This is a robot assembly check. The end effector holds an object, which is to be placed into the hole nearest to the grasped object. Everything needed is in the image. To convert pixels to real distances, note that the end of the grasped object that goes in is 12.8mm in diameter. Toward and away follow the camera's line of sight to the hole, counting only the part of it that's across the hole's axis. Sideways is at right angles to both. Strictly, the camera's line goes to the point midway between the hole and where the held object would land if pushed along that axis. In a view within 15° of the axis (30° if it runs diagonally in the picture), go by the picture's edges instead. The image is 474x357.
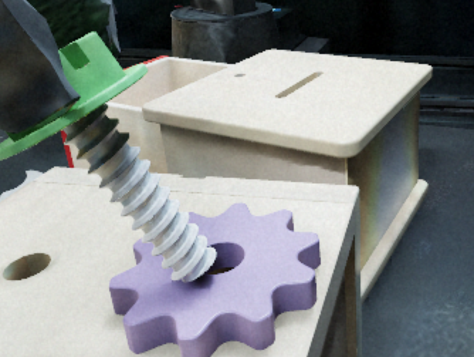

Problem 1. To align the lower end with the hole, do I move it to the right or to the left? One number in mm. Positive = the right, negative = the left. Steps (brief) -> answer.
Lower end at [198, 266], hole at [219, 257]
Gap along the axis ≈ 3.7 mm
Pushed straight in, it lands at [200, 278]
Its miss has a component of 22.2 px to the left
Scale that way ≈ 4.12 px/mm
Offset = 22.2 / 4.12 = 5.4 mm
So: +5.4
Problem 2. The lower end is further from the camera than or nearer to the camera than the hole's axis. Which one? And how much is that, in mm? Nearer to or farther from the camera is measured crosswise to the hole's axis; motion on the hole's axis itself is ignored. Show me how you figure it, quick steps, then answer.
Lower end at [198, 266], hole at [219, 257]
Gap along the axis ≈ 3.7 mm
Pushed straight in, it lands at [200, 278]
Its miss has a component of 15.7 px nearer to the camera
Scale that way ≈ 2.42 px/mm
Offset = 15.7 / 2.42 = 6.5 mm
So: Nearer, 6.5 mm
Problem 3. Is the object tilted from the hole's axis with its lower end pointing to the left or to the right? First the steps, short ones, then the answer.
Lower end at [198, 266]
30 mm back along its center line: [125, 170]
If it were straight, that would be at [180, 157]
The difference has a component of 58.4 px to the left
At about 4.76 px/mm, that's 58.4 / 4.76 = 12.3 mm
Its rear end leans asin(12.3 / 30) = 24° that way, so its lower end points to the right
So: Right
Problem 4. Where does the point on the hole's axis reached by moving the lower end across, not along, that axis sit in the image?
[217, 245]
